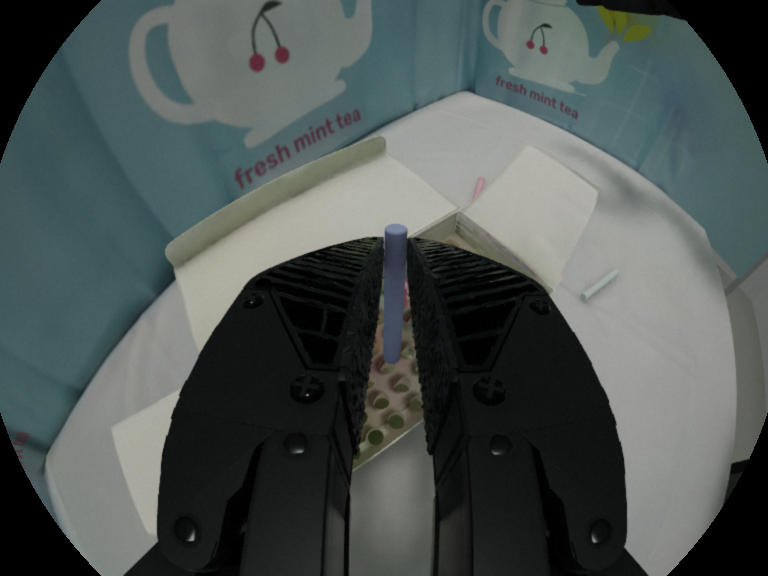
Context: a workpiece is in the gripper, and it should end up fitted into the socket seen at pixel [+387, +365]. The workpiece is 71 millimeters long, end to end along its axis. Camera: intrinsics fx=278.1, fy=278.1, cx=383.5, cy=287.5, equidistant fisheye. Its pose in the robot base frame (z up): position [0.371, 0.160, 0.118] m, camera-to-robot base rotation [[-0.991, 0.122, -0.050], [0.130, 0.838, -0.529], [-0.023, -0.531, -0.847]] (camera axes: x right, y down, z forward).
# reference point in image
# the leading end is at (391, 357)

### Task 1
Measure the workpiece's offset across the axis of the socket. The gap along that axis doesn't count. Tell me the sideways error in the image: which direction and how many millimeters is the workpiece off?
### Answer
Right, 2.4 mm
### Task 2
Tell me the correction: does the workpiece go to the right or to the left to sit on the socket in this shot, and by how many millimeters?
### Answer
To the left, 2.4 millimeters
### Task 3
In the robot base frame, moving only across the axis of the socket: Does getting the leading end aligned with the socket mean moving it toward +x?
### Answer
Yes
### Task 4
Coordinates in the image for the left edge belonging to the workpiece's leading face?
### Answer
(383, 357)
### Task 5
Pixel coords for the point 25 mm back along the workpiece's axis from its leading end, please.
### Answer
(393, 322)
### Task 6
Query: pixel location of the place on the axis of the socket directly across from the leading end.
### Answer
(387, 364)
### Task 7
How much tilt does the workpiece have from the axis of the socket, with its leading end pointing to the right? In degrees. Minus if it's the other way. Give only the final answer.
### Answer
-1
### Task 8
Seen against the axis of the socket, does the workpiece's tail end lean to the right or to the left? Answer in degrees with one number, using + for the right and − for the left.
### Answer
1
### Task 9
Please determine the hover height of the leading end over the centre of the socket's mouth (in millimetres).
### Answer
2.2
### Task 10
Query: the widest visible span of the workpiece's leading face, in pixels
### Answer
17
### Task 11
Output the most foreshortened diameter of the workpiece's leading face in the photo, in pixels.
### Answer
13
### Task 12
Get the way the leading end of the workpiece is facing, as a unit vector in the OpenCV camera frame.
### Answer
[0.00, 0.78, 0.62]
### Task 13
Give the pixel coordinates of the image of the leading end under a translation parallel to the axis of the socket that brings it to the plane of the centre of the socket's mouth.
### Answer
(391, 358)
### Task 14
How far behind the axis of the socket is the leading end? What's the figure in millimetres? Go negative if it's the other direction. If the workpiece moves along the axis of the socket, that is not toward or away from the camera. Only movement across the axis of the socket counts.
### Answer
3.7
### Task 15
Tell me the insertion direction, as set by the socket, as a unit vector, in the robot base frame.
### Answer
[0.00, 0.00, -1.00]
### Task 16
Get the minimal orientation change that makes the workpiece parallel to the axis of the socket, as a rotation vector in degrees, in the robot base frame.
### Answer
[-19, 4, 0]
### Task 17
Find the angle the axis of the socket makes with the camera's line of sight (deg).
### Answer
16
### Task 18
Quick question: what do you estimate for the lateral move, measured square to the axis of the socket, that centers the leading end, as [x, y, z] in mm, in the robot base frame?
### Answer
[2.8, 3.4, 0.0]
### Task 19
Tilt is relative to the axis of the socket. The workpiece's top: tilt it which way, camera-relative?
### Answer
Toward the camera.
